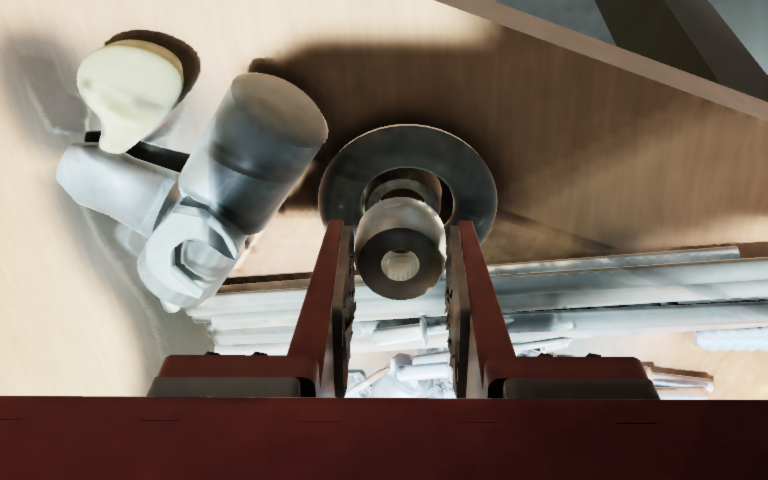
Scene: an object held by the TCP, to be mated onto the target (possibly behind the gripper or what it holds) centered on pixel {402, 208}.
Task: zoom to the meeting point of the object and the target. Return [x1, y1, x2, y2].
[280, 80, 540, 340]
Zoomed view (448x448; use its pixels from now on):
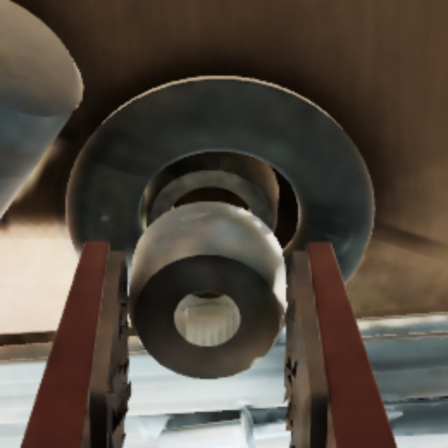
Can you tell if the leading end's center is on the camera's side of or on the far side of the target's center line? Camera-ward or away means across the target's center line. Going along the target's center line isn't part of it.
Camera's side
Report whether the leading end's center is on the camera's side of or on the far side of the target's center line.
Camera's side
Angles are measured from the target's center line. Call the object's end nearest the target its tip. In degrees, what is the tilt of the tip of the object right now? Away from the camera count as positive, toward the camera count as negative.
+7°
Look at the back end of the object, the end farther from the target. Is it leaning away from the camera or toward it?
Toward it
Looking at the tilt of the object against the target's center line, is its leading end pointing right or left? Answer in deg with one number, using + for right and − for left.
0
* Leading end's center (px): (208, 269)
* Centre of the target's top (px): (210, 222)
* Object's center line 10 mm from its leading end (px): (207, 304)
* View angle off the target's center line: 34°
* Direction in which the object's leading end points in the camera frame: [0.03, -0.49, 0.87]
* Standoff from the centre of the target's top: 25.6 mm
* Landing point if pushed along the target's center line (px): (210, 176)
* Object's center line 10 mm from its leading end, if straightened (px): (207, 311)
